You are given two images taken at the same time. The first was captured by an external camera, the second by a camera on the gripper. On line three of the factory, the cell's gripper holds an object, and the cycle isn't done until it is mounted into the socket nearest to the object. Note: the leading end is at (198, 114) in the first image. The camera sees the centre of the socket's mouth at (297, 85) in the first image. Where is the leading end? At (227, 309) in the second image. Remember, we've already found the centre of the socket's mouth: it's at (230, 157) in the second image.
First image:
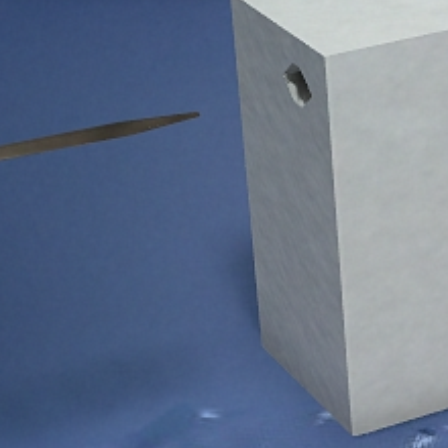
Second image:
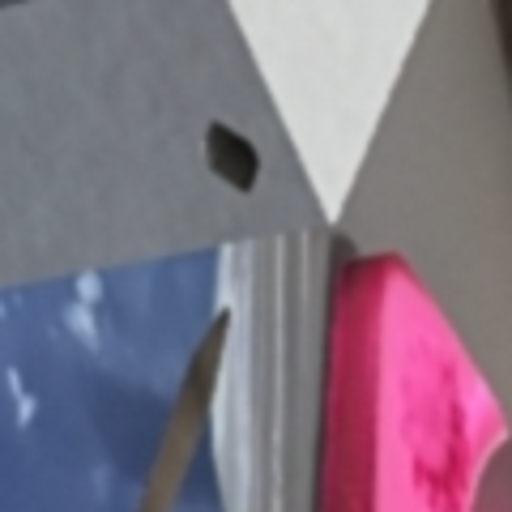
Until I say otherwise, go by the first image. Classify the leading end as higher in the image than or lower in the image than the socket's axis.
lower
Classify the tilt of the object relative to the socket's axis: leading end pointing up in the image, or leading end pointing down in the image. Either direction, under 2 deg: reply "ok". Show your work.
Leading end at (198, 114)
20 mm back along its center line: (50, 143)
If it were straight, that would be at (48, 147)
The difference has a component of 3.2 px up in the image
At about 8.03 px/mm, that's 3.2 / 8.03 = 0.4 mm
Its rear end leans asin(0.4 / 20) = 1° that way, so its leading end points down in the image
=> ok
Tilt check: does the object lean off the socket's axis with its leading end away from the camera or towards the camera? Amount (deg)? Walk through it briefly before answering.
If it were straight, the object would be seen about 72° from end-on
It's seen about 68° from end-on
Its rear end leans 72 - 68 = 4° towards the camera, so its leading end points away from the camera
=> 4 deg away
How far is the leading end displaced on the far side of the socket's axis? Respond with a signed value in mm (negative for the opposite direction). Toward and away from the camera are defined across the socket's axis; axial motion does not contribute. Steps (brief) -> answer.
The first image: leading end at (198, 114), socket at (297, 85)
The second image: leading end at (227, 309), socket at (230, 157)
Let g be the gap along the axis, d the offset away from the first image's camera, and s the offset downward in the first image
s ≈ 0.9 mm
In the first image it looks 13.3 mm out along the axis: 0.93 g + 0.36 d = 13.3
In the second image it looks 6.4 mm across the axis (right is positive): -0.93 d - 0.37 s = 6.4
Solving: g = 17.1 mm, d = -7.2 mm
=> -7.2
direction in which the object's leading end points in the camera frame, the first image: [0.84, -0.20, 0.50]
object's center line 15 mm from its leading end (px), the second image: (190, 412)
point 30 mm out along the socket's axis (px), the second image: (138, 337)
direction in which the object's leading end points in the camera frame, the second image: [0.27, -0.60, 0.76]
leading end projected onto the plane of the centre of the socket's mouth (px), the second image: (274, 210)
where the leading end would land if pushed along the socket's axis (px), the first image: (318, 87)
